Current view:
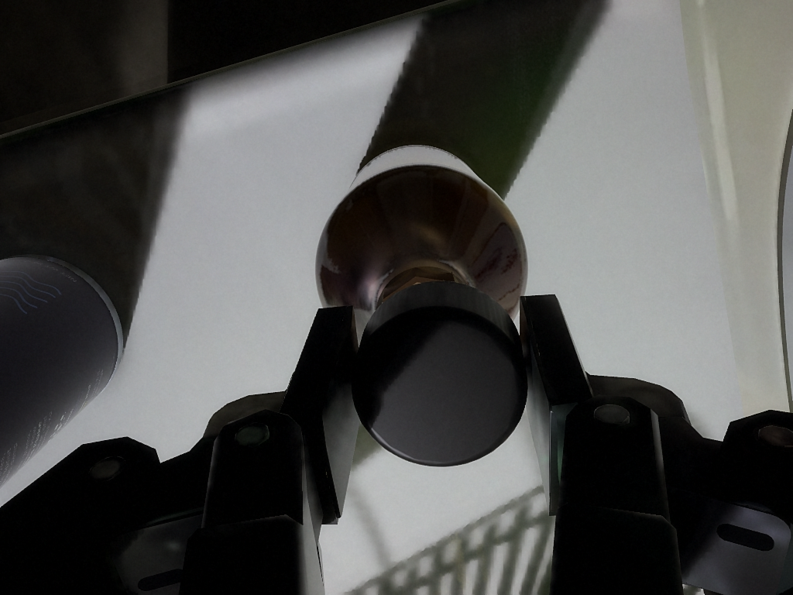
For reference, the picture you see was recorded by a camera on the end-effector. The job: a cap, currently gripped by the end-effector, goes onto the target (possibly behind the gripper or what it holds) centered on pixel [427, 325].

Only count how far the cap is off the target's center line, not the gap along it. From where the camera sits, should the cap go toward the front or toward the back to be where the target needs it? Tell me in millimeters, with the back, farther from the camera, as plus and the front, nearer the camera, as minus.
+6.2 mm
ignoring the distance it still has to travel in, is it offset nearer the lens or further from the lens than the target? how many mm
nearer the lens, 6.2 mm
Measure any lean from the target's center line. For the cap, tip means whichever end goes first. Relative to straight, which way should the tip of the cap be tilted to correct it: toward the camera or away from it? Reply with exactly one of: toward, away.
away
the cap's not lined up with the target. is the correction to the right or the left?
to the left
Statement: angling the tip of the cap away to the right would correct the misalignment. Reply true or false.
false
